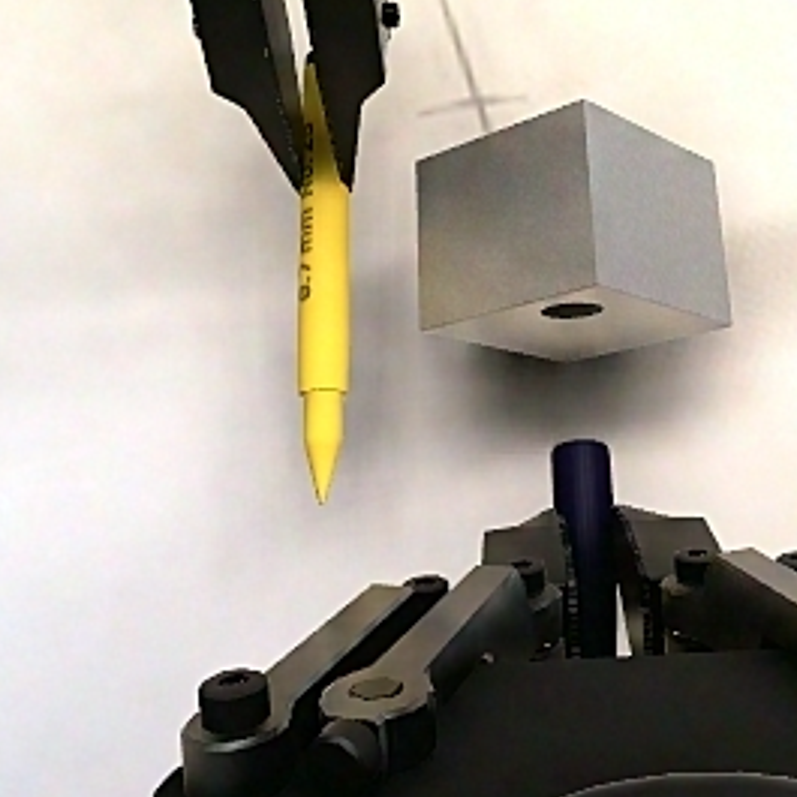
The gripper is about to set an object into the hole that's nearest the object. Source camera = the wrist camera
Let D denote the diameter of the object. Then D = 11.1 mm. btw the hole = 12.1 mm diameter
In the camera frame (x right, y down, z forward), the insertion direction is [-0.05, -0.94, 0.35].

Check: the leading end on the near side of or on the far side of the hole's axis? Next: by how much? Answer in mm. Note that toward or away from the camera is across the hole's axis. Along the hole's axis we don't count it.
Unclear from this view: somewhere between 5 mm to the near side and 5 mm to the far side. I'd look again from closer, or from another side.
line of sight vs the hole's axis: 76 degrees
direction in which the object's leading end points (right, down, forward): [-0.04, -0.87, 0.49]
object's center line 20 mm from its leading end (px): (586, 557)
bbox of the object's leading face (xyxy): [550, 438, 609, 456]
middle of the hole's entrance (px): (572, 310)
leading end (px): (579, 447)
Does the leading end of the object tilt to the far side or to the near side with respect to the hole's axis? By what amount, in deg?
9 degrees to the far side
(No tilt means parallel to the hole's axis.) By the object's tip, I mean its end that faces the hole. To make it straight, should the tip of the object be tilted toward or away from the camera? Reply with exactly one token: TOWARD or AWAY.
TOWARD
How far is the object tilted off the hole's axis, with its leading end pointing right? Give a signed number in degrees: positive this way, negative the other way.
0
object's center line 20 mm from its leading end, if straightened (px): (587, 559)
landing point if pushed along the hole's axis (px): (570, 314)
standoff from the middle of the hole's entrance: 26 mm
